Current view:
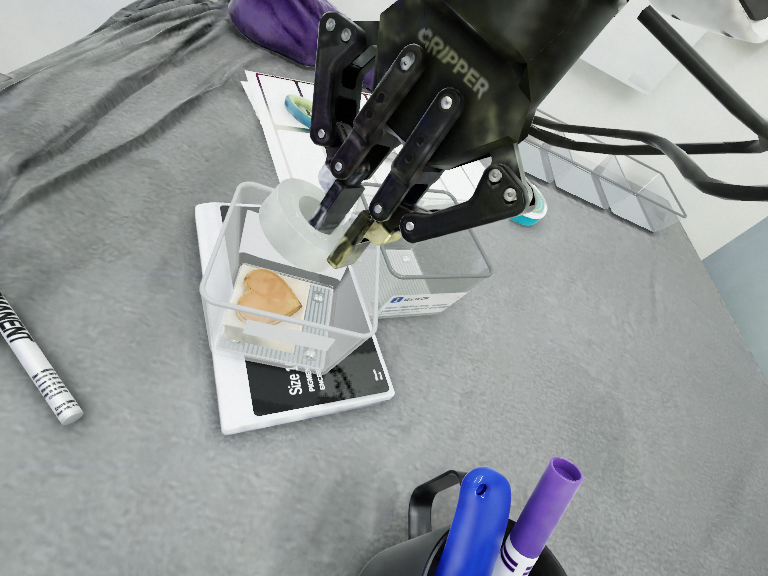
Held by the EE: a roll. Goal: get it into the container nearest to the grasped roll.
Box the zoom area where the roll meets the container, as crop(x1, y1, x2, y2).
crop(70, 100, 480, 510)
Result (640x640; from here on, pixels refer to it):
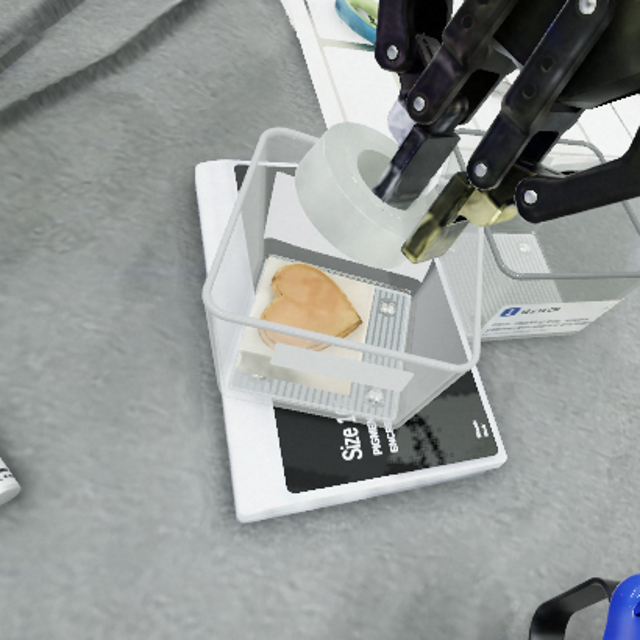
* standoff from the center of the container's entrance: 12 mm
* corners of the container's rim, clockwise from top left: (270, 125), (481, 192), (475, 369), (203, 305)
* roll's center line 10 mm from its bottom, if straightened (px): (364, 192)

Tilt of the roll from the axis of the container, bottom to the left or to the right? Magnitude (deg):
left, 20.1°
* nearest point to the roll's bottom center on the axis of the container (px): (373, 219)
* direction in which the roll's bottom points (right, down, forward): [-0.69, 0.52, 0.50]
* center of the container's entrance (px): (366, 239)
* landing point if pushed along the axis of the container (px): (350, 230)

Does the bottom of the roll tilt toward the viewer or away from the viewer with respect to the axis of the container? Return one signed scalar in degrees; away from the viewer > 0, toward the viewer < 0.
-8.9

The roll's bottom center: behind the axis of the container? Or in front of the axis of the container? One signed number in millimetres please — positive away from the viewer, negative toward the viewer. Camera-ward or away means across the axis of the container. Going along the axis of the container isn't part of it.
2

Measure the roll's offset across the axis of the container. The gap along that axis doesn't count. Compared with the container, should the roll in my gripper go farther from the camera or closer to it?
It should go closer to the camera.
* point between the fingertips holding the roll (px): (403, 229)
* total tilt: 21.9°
